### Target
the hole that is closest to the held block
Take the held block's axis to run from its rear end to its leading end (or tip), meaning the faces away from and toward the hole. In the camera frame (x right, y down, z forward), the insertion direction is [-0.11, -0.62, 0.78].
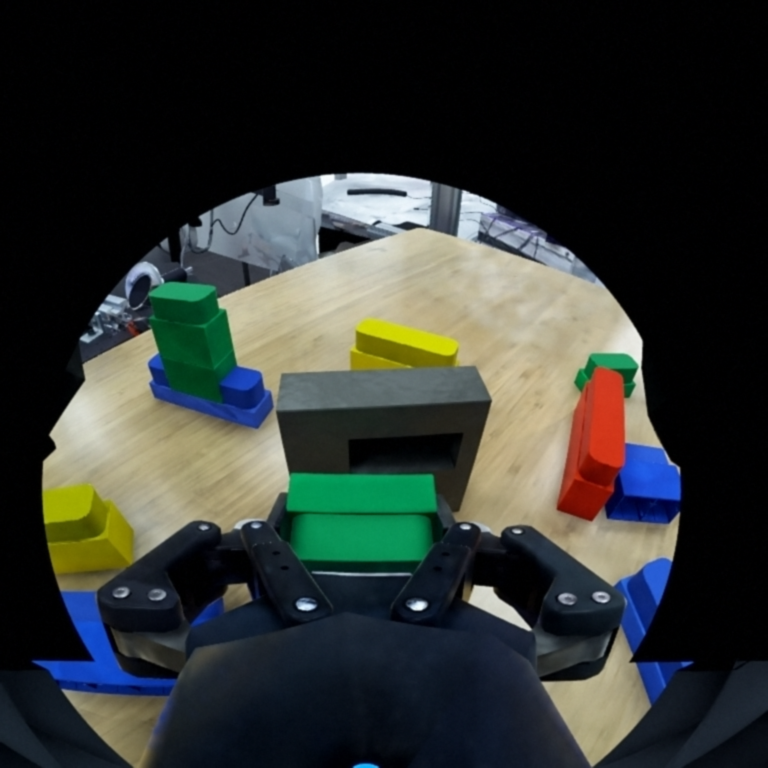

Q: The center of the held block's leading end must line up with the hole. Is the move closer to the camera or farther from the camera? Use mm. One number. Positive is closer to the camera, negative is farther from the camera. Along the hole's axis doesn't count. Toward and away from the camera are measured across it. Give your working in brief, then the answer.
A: Leading end at (361, 491), hole at (405, 455)
Gap along the axis ≈ 36.3 mm
Pushed straight in, it lands at (356, 436)
Its miss has a component of 26.1 px closer to the camera
Scale that way ≈ 1.22 px/mm
Offset = 26.1 / 1.22 = 21.4 mm
Answer: -21.4
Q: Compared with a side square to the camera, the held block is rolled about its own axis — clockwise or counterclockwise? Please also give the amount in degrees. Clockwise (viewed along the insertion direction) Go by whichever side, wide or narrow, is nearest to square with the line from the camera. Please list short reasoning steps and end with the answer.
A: Across its leading end, its midline runs from (294, 490) to (429, 491)
Square to the camera, that would run from (294, 489) to (428, 491)
So it's rolled about 0°
Answer: 0°
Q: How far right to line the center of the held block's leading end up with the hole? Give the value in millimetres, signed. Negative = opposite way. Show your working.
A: Leading end at (361, 491), hole at (405, 455)
Gap along the axis ≈ 36.3 mm
Pushed straight in, it lands at (356, 436)
Its miss has a component of 45.1 px left
Scale that way ≈ 1.83 px/mm
Offset = 45.1 / 1.83 = 24.6 mm
Answer: 24.6
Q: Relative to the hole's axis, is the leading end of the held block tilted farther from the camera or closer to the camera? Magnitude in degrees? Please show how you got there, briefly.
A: If it were straight, the held block would be seen about 54° from end-on
It's seen about 61° from end-on
Its rear end leans 61 - 54 = 7° farther from the camera, so its leading end points closer to the camera
Answer: 7° closer
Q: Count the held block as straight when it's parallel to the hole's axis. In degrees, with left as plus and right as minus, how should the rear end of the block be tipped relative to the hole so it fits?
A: -5°
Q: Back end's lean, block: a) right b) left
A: b
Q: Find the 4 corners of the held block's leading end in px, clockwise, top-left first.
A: (290, 472), (433, 474), (424, 506), (299, 505)
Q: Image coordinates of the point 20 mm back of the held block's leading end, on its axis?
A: (361, 530)
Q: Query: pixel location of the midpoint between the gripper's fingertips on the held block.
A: (361, 511)
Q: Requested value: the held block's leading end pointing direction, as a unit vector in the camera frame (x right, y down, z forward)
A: [-0.03, -0.71, 0.71]
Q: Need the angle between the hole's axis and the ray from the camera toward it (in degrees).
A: 50
